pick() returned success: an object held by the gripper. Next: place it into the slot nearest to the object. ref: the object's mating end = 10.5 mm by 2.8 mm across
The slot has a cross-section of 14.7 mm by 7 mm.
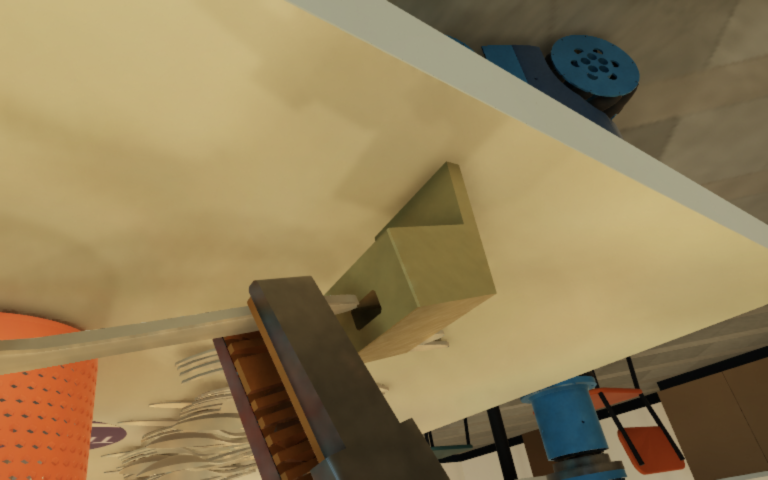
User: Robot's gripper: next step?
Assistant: Tilt the object's back end 12° to the far side, pivoting on its leading end. Twist it 2° clockwise, as seen from its back end. Move the object 0.0028 m toward the bottom of the picture. Then slide it straight in.
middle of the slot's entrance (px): (365, 310)
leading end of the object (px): (356, 302)
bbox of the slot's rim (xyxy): [350, 288, 382, 332]
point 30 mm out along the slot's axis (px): (265, 327)
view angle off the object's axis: 45°
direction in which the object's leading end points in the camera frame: [0.66, -0.02, 0.75]
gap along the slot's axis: 0.0022 m
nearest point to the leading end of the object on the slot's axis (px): (359, 311)
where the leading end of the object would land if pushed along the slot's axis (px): (362, 301)
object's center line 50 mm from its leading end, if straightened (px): (167, 330)
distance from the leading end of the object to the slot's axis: 0.0029 m
